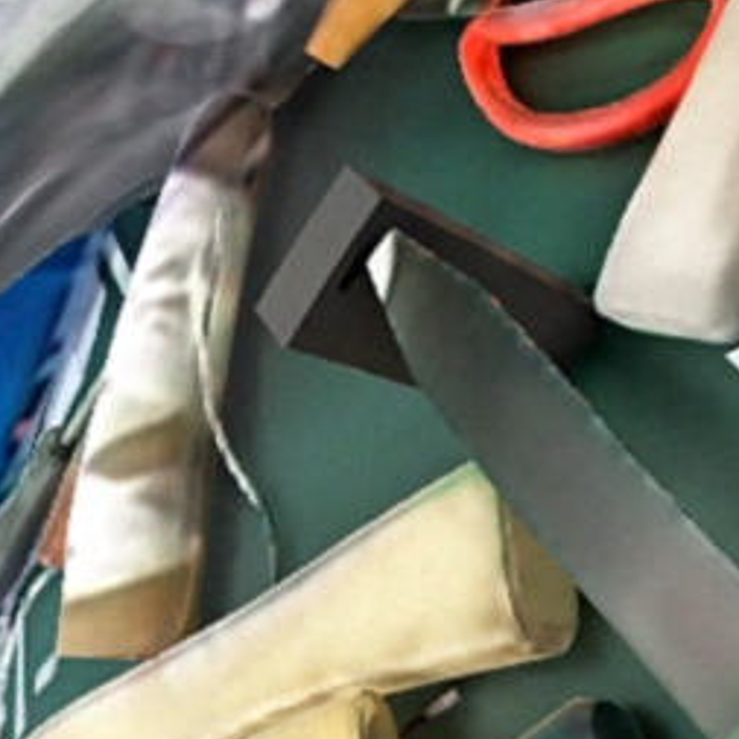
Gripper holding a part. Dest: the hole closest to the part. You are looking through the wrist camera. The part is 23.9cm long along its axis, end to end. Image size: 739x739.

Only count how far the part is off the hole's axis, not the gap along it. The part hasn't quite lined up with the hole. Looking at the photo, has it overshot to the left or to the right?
It has overshot to the right.
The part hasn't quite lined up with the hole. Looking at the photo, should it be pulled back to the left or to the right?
It should be pulled back to the left.
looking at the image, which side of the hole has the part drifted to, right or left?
right
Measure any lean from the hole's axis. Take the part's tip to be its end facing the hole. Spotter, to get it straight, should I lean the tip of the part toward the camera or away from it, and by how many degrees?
Toward the camera, 2.9°
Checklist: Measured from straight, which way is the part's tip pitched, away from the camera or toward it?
The tip is pitched 2.9° away from the camera.
